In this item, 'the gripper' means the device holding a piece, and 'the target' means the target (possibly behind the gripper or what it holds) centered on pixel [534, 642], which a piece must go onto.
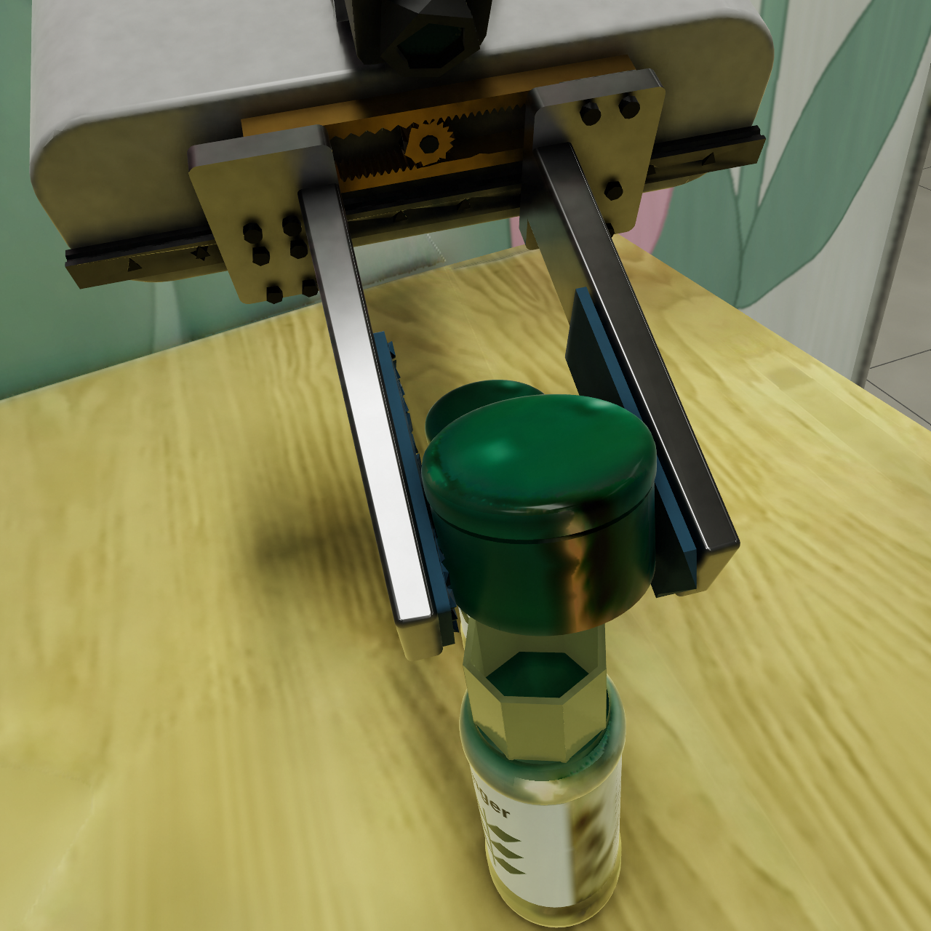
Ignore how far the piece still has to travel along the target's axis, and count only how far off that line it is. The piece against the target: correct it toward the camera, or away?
away
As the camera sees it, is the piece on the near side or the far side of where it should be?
the near side
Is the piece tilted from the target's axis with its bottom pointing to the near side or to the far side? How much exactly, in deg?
Near side, 8.6°
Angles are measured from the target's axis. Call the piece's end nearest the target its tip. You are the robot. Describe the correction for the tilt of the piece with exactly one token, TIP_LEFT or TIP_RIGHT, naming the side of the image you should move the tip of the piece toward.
TIP_LEFT
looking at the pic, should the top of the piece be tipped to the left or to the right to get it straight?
right
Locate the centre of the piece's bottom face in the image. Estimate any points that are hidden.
[548, 563]
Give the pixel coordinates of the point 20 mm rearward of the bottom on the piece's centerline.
[536, 460]
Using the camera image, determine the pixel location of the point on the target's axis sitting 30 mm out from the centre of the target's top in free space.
[524, 532]
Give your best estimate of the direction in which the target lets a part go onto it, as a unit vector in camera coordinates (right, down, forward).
[0.11, 0.76, 0.64]
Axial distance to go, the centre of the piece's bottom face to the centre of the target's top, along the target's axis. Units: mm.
27.1 mm
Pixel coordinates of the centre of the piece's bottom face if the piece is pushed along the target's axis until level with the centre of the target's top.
[554, 662]
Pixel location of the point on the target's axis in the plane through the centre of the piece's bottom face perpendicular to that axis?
[525, 544]
